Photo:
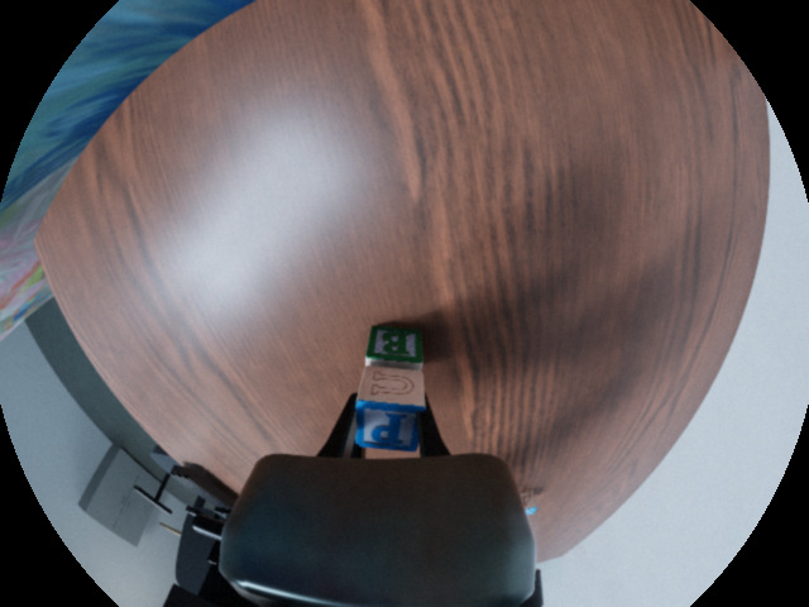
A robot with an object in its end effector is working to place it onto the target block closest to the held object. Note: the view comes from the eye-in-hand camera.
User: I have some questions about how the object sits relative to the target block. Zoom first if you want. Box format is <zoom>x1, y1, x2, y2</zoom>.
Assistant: <zoom>300, 330, 450, 480</zoom>
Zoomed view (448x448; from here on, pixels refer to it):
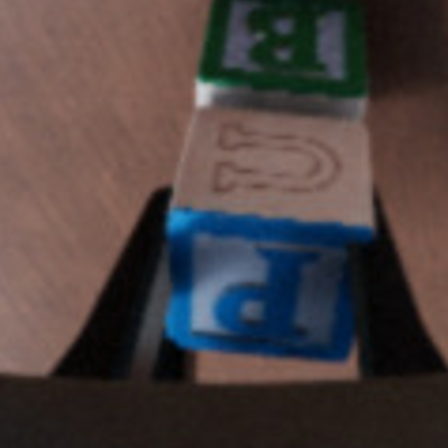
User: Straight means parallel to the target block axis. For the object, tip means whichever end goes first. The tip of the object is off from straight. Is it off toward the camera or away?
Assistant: away
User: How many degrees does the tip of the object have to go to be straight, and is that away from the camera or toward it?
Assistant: 10°, toward the camera
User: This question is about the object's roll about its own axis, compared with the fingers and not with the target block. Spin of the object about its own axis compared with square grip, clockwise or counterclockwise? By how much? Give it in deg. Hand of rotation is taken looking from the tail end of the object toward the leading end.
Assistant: 11° clockwise
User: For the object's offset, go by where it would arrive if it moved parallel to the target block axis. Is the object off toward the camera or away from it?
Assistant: away
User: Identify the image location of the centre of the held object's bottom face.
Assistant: [273, 180]
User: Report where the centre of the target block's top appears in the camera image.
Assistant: [275, 149]
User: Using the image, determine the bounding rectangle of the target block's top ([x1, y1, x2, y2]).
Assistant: [192, 78, 368, 209]
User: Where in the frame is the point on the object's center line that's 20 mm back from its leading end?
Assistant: [267, 251]
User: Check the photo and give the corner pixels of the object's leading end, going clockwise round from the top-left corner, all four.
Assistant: [194, 101], [368, 119], [346, 249], [188, 233]
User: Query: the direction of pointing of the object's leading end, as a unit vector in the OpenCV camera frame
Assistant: [0.01, -0.33, 0.94]
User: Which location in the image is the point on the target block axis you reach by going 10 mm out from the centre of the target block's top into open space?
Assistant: [272, 188]
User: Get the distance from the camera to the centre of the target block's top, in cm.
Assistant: 16.0 cm
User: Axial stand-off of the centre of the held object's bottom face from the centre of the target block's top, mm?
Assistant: 5.1 mm
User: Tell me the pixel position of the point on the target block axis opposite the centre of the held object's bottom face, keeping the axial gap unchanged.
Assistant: [273, 169]
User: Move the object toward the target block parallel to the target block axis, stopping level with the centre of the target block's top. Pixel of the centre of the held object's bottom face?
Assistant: [275, 160]
